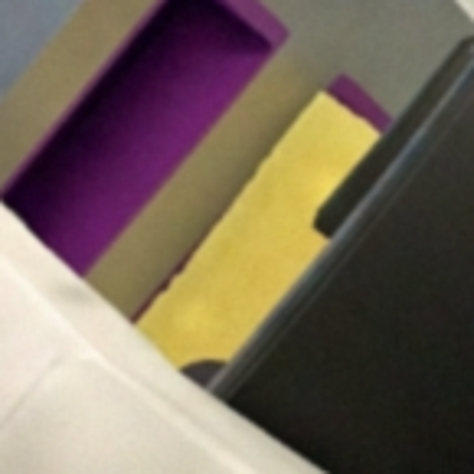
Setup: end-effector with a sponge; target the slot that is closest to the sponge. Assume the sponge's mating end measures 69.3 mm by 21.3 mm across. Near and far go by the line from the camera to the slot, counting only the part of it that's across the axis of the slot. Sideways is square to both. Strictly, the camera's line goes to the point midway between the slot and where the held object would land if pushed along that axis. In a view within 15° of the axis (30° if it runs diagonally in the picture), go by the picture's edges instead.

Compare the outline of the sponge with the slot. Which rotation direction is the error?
Counterclockwise

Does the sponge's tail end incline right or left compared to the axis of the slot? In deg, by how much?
Left, 1°

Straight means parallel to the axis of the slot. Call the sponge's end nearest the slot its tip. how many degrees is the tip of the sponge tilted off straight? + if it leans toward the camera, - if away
-2°

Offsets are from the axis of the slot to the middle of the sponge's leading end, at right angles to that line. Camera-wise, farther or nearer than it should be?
Nearer

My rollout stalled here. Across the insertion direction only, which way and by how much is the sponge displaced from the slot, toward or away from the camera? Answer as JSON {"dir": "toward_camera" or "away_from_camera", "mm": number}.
{"dir": "toward_camera", "mm": 2.2}

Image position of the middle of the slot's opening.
(241, 263)

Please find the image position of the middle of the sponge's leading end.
(238, 259)

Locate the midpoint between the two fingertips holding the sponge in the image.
(388, 432)

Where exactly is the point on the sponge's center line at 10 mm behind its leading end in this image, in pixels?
(264, 290)

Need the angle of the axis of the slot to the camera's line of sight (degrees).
49°

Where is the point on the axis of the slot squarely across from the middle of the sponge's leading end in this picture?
(243, 265)

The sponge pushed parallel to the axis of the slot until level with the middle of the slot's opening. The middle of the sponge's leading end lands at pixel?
(236, 257)

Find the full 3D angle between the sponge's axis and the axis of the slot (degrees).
3°
